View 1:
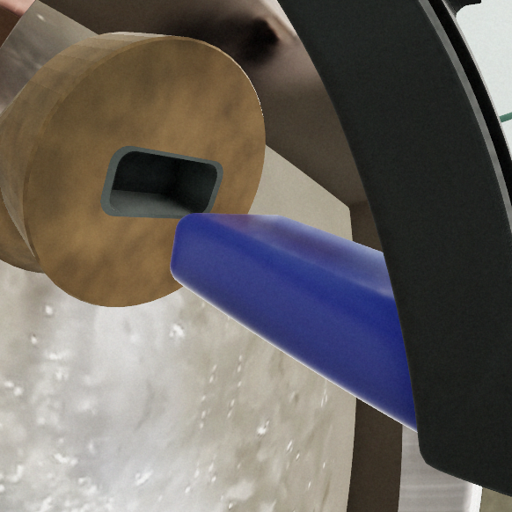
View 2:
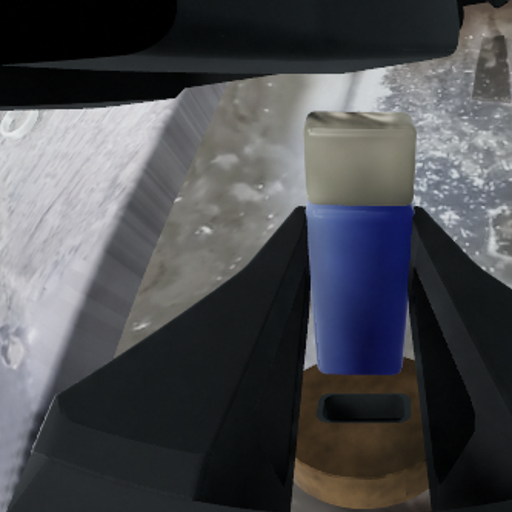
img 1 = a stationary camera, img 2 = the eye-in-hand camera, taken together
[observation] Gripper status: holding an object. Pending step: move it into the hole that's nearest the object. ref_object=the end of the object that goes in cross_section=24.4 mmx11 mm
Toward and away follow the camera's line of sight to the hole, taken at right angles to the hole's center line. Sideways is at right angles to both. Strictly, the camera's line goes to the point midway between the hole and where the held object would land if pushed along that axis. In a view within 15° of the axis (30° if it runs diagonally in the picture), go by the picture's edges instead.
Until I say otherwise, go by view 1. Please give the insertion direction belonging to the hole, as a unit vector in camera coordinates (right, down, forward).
[-0.59, -0.39, 0.71]
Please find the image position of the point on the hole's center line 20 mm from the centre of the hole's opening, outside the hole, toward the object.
[242, 232]
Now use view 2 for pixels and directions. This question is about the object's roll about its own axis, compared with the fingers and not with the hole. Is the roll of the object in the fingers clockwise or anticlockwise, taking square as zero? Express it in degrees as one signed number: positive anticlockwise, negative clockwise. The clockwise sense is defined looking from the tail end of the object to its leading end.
-1.7
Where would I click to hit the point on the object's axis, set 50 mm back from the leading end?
[362, 234]
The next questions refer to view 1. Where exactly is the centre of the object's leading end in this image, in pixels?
[225, 241]
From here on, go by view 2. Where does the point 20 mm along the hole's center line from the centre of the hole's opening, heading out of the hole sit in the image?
[359, 365]
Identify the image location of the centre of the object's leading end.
[359, 364]
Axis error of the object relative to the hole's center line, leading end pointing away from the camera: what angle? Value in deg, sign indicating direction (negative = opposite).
9.0
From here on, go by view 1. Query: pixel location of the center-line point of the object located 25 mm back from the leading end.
[354, 304]
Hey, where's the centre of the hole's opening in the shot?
[168, 186]
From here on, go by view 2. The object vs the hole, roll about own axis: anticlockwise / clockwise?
anticlockwise
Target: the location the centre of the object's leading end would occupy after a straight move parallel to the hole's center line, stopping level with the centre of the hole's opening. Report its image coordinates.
[363, 401]
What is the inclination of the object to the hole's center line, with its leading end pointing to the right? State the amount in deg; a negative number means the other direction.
-4.1
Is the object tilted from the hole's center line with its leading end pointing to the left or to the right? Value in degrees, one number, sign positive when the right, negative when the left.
-4.1
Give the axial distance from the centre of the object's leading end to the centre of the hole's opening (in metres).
0.0172 m
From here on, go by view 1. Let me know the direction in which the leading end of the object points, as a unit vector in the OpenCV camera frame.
[-0.56, -0.24, 0.80]
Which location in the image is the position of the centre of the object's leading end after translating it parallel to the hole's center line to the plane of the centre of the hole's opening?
[165, 201]
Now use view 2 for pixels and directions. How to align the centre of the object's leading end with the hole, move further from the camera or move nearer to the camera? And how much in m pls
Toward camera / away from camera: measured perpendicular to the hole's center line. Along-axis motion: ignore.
nearer, 0.0031 m
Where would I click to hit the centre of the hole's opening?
[363, 408]
